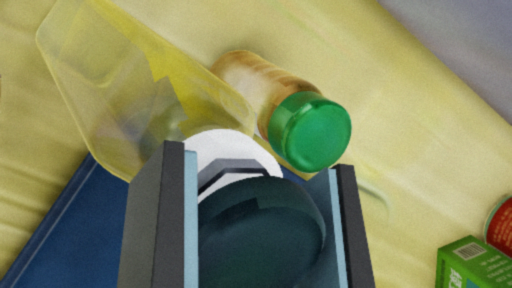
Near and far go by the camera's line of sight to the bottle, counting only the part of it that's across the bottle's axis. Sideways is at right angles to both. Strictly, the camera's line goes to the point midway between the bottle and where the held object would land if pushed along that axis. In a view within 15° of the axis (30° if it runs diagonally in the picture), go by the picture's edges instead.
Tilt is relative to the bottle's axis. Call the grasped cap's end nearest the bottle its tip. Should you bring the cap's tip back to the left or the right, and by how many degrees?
The left, 11.8°
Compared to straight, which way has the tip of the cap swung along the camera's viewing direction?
Toward the camera
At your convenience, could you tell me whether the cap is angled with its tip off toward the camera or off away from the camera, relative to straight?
Toward
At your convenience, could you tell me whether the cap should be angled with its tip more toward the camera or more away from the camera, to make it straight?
Away
